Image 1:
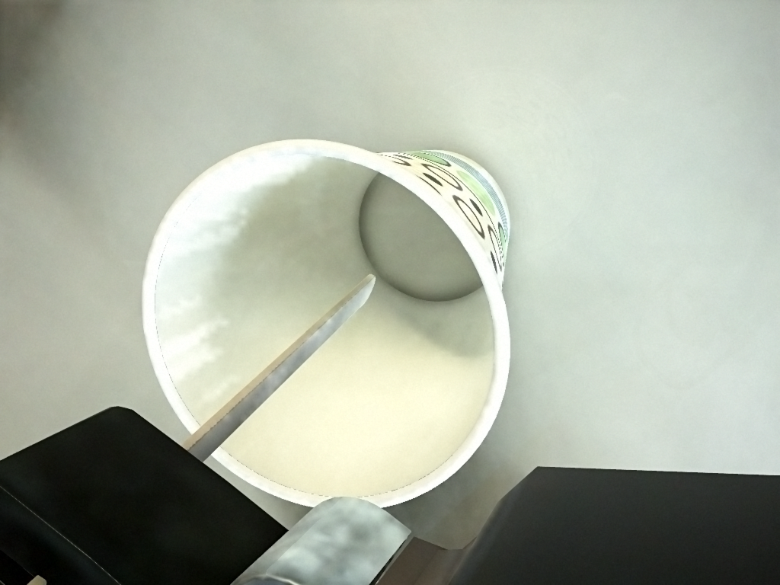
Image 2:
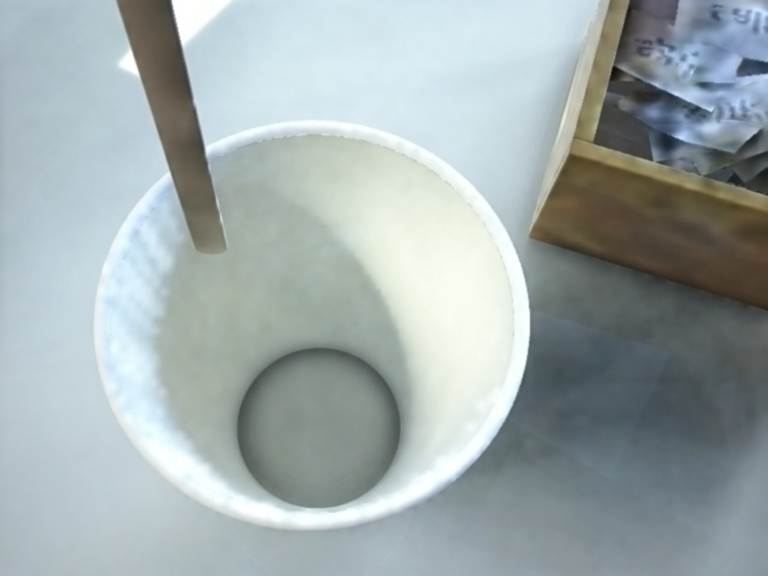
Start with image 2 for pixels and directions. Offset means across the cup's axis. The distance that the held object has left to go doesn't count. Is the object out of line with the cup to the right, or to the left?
left
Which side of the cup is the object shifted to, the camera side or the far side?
The far side, 12.5 mm.
